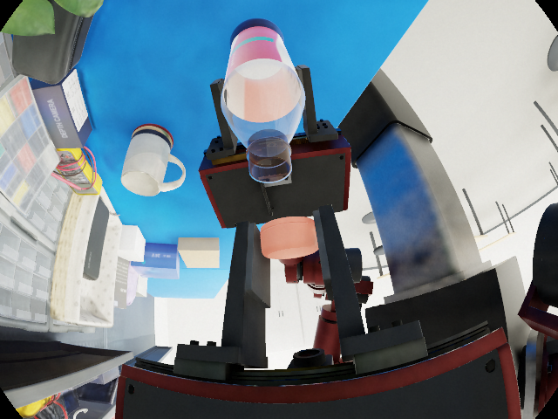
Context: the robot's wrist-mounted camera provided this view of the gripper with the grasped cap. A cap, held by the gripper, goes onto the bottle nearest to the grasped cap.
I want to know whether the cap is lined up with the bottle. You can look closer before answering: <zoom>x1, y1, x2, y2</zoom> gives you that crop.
<zoom>180, 100, 340, 260</zoom>
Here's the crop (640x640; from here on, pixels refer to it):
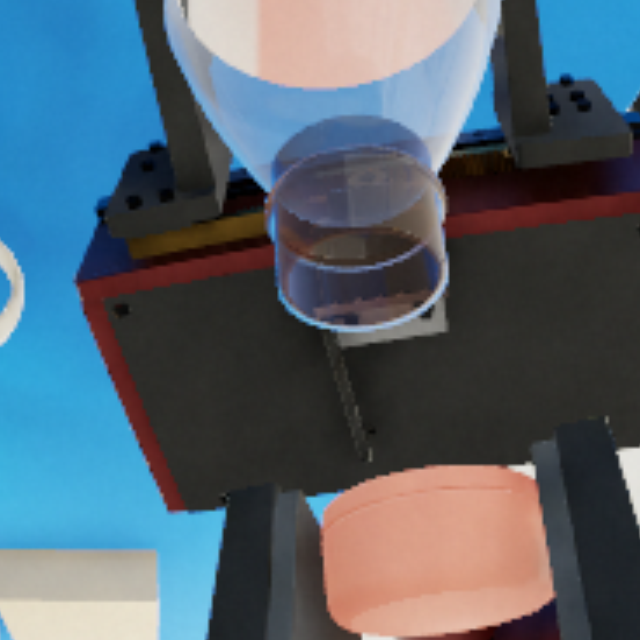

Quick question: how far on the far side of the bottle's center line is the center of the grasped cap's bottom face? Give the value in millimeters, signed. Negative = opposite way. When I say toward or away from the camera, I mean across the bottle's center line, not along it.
4

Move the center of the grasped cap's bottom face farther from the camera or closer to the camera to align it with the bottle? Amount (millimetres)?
Closer, 4 mm

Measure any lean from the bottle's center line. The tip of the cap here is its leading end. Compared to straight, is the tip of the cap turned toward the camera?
Yes

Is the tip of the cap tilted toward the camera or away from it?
toward

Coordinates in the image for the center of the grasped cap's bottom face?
(432, 505)

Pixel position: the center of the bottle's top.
(363, 282)

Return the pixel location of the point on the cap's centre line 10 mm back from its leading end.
(441, 577)

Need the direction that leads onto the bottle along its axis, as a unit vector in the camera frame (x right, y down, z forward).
[-0.11, -0.88, 0.46]

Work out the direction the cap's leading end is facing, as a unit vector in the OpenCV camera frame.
[-0.11, -0.91, 0.40]

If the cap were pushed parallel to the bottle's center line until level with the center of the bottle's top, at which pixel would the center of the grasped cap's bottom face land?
(401, 294)

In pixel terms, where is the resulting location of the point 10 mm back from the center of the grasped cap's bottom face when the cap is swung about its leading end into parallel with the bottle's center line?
(442, 576)
